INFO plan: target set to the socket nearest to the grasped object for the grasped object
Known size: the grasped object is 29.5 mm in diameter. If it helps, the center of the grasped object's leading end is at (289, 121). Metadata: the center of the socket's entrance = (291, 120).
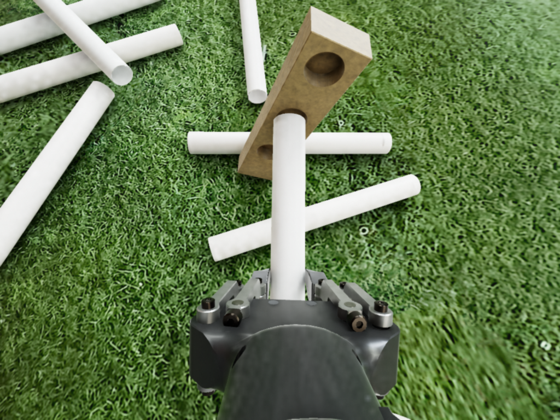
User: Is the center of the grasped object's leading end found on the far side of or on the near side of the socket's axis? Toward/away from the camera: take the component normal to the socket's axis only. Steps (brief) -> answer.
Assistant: Leading end at (289, 121), socket at (291, 120)
Gap along the axis ≈ 4.3 mm
Pushed straight in, it lands at (289, 117)
Its miss has a component of 2.5 px to the near side
Scale that way ≈ 0.74 px/mm
Offset = 2.5 / 0.74 = 3.4 mm
Answer: near side
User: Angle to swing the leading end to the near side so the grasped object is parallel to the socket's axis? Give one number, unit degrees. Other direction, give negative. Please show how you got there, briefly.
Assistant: If it were straight, the grasped object would be seen about 49° from end-on
It's seen about 63° from end-on
Its back end leans 63 - 49 = 14° to the far side, so its leading end points to the near side
Answer: -14
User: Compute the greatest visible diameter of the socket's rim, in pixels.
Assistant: 32 px
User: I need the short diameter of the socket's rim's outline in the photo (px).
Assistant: 22 px
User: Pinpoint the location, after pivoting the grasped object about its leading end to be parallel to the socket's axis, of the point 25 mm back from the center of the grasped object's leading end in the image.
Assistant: (288, 143)
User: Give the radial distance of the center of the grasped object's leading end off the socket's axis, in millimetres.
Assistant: 3.9 mm
